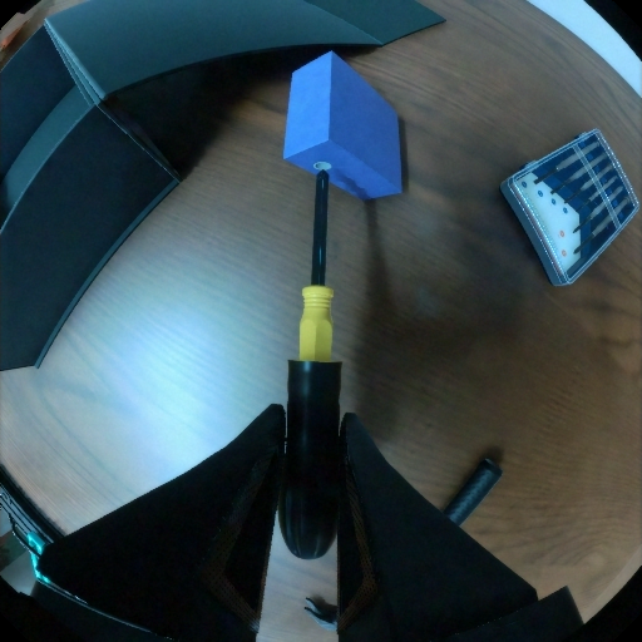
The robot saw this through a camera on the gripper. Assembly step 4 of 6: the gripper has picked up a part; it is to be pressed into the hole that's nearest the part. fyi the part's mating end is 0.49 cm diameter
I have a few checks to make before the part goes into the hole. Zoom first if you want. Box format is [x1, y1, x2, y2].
[250, 120, 380, 250]
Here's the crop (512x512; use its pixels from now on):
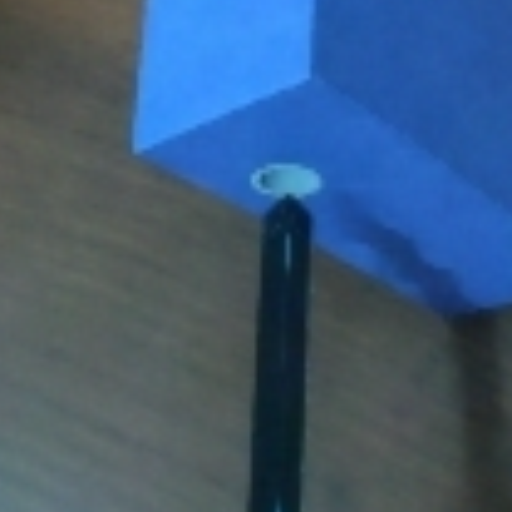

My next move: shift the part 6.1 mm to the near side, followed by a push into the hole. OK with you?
Not yet. That move goes the wrong way. Swing the part's tail end 7.7 degrees to the far side, pivoting on its leading end. Shift the part 6.1 mm to the far side. Then slide it straight in.

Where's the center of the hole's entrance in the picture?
[286, 181]

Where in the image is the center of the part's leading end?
[288, 196]

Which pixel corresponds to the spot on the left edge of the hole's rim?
[257, 180]

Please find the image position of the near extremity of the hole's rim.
[286, 168]

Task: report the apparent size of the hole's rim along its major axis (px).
57 px

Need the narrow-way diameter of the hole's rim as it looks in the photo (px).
26 px

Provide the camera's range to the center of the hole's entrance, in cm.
12.7 cm

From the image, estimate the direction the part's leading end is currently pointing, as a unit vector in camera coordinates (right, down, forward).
[0.04, -0.99, 0.10]

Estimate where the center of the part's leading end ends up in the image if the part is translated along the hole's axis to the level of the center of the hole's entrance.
[290, 153]

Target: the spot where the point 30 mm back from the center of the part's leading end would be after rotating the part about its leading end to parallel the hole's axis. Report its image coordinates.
[277, 490]

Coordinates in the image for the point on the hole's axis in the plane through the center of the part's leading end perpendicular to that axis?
[284, 222]

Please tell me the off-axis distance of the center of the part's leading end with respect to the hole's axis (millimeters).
6.1 mm
